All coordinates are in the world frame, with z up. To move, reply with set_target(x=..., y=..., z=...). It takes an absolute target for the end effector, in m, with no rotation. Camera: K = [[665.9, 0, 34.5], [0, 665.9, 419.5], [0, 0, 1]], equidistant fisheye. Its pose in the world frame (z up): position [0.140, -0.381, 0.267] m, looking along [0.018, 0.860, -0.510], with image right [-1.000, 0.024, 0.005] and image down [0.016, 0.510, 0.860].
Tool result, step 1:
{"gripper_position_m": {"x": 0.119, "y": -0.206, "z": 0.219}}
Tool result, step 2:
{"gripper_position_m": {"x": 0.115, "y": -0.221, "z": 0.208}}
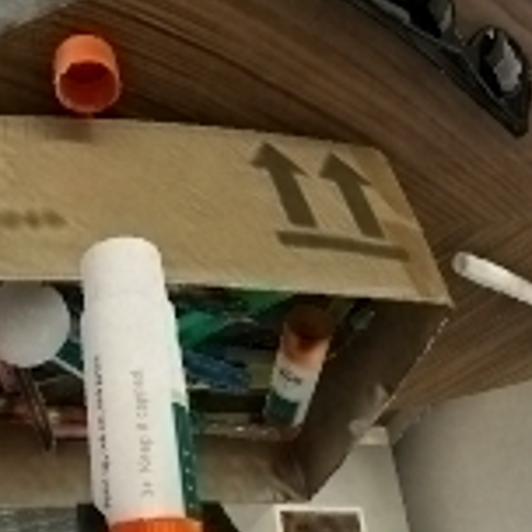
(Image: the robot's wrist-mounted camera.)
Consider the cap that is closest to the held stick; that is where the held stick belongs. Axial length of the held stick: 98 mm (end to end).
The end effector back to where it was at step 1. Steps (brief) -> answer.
Now at {"x": 0.115, "y": -0.221, "z": 0.208}
Move by {"x": 0.004, "y": 0.015, "z": 0.011}
x: 0.115 + 0.004 = 0.119
y: -0.221 + 0.015 = -0.206
z: 0.208 + 0.011 = 0.219
=> set_target(x=0.119, y=-0.206, z=0.219)
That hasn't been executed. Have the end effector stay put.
set_target(x=0.115, y=-0.221, z=0.208)
